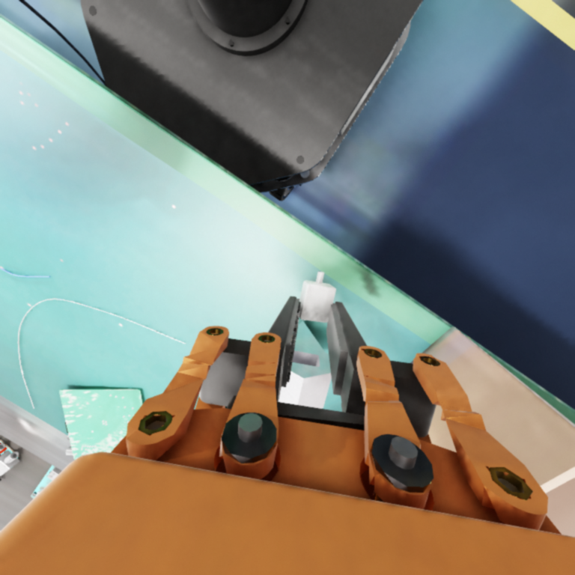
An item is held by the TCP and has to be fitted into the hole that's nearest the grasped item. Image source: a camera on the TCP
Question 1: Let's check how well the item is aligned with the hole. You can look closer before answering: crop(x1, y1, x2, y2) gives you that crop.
crop(220, 240, 380, 400)
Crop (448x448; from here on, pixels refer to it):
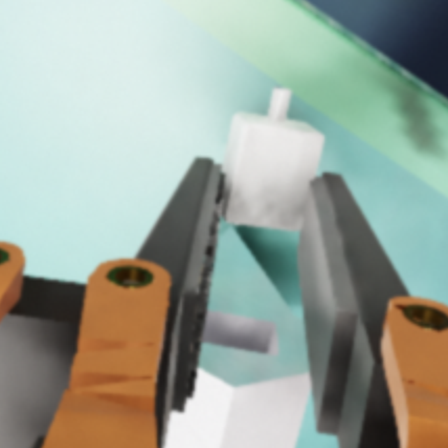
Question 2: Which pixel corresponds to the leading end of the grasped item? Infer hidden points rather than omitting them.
(256, 219)
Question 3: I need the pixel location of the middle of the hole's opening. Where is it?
(232, 330)
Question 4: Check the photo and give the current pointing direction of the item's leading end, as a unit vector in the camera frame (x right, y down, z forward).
[-0.20, 0.96, 0.22]
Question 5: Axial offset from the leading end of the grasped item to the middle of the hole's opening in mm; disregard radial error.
27.6 mm
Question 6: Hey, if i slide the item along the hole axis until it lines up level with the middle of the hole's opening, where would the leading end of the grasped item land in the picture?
(233, 323)
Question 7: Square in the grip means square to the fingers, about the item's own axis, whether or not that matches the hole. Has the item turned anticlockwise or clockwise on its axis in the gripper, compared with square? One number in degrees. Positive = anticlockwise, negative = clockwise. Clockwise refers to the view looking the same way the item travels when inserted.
16
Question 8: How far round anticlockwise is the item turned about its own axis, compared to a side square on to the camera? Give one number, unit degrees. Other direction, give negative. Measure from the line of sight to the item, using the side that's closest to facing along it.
20
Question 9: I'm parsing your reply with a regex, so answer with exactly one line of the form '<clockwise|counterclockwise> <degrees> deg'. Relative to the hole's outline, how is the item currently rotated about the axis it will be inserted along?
counterclockwise 13 deg
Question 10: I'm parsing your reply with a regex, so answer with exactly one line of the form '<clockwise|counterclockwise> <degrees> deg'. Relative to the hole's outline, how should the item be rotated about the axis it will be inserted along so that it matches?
clockwise 13 deg
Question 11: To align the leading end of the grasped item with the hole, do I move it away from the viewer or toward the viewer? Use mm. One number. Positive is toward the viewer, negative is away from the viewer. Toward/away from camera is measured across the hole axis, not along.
3.0
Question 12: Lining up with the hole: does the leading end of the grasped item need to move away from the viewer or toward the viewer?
toward
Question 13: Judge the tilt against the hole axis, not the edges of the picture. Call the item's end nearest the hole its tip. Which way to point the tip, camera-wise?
Away from the camera.
